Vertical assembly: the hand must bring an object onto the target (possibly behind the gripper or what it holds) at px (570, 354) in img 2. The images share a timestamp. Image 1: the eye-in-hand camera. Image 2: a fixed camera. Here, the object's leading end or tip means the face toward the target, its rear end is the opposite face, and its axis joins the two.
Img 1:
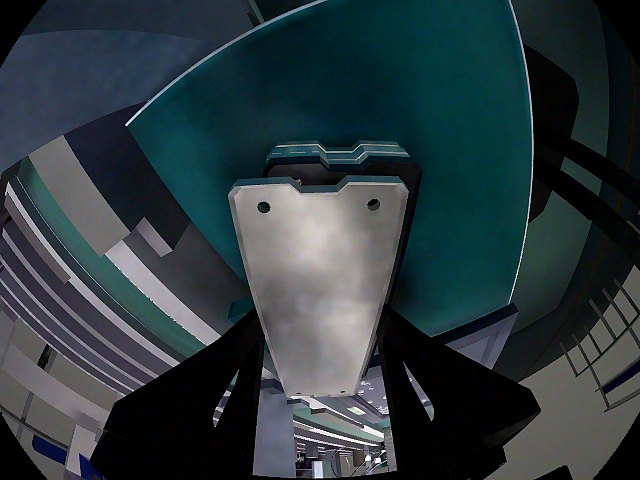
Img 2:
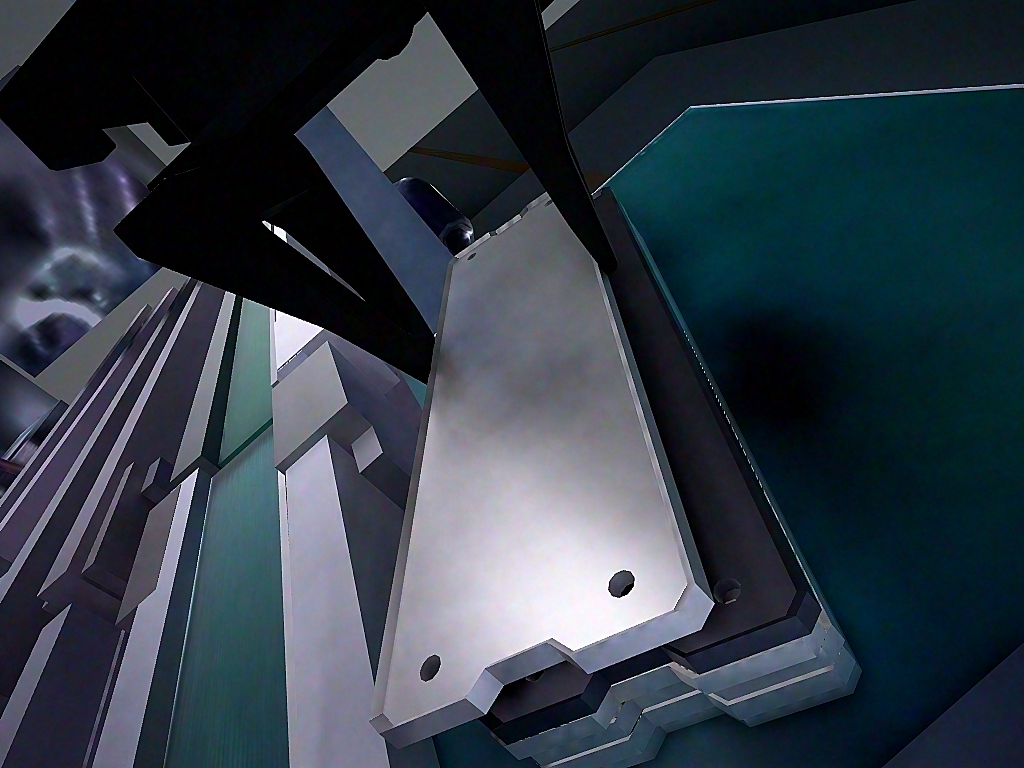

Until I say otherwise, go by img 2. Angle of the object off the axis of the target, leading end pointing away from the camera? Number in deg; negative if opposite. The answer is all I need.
-1
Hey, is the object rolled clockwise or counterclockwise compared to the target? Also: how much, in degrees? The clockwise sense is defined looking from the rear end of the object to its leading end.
0 degrees
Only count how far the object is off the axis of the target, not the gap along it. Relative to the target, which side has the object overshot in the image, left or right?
Left
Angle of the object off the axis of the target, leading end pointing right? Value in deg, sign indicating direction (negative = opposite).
0
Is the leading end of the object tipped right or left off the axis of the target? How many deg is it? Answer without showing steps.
0 degrees
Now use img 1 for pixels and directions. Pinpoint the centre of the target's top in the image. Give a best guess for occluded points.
[337, 321]
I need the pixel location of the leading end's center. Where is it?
[320, 338]
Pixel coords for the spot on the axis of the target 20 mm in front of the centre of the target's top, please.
[341, 355]
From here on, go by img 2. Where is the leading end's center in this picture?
[520, 355]
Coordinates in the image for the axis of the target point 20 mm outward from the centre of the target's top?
[524, 294]
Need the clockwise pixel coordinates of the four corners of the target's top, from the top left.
[486, 268], [611, 185], [823, 613], [478, 743]
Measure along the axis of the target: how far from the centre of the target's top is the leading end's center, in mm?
8.6 mm
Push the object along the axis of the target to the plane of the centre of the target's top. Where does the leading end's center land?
[539, 378]
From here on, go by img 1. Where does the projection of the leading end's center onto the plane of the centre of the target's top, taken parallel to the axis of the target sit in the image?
[319, 324]
